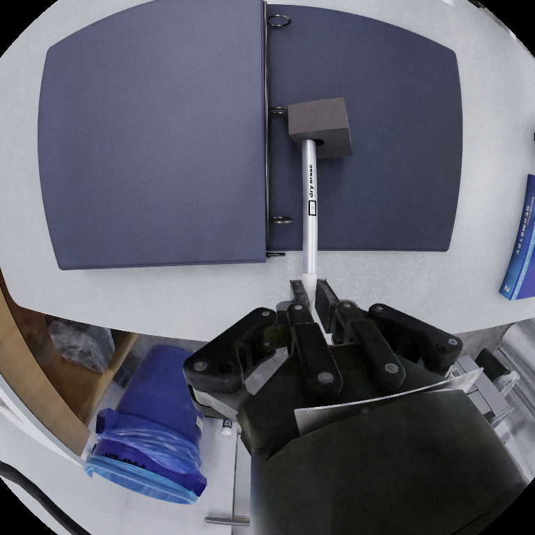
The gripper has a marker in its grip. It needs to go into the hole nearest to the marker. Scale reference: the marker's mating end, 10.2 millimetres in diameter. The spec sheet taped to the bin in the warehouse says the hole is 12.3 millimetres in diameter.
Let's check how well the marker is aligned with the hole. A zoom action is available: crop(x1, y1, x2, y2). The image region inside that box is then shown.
crop(260, 100, 360, 200)
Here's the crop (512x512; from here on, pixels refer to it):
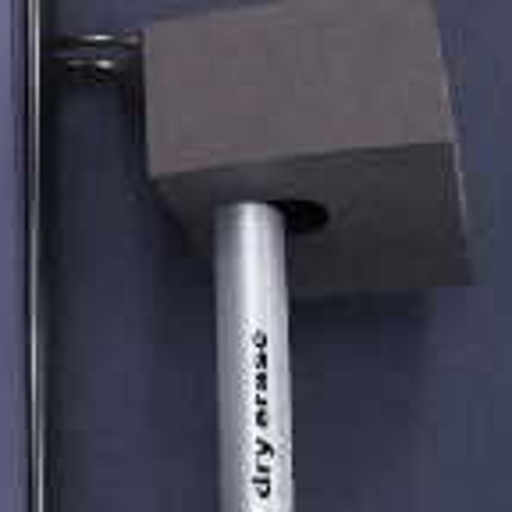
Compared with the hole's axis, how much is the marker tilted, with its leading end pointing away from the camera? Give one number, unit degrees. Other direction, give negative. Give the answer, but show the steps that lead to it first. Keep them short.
Leading end at (248, 214)
30 mm back along its center line: (254, 398)
If it were straight, that would be at (257, 396)
The difference has a component of 1.9 px farther from the camera
At about 2.38 px/mm, that's 1.9 / 2.38 = 0.8 mm
Its tail end leans asin(0.8 / 30) = 2° that way, so its leading end points closer to the camera
=> -2
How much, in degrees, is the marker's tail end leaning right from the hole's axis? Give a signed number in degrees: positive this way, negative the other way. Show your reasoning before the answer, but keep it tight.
Leading end at (248, 214)
30 mm back along its center line: (254, 398)
If it were straight, that would be at (257, 396)
The difference has a component of 3.9 px left
At about 6.97 px/mm, that's 3.9 / 6.97 = 0.6 mm
Its tail end leans asin(0.6 / 30) = 1° that way, so its leading end points right
=> -1
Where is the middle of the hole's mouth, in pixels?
(290, 217)
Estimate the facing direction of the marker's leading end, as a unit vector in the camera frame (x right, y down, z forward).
[0.01, -1.00, -0.06]
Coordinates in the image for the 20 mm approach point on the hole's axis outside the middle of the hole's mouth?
(298, 335)
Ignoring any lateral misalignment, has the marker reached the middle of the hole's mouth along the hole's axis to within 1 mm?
yes
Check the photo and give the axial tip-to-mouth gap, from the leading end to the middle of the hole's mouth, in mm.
0.8 mm
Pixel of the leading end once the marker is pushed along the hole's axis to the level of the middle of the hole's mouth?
(247, 210)
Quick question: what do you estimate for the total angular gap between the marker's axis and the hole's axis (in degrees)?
2 deg
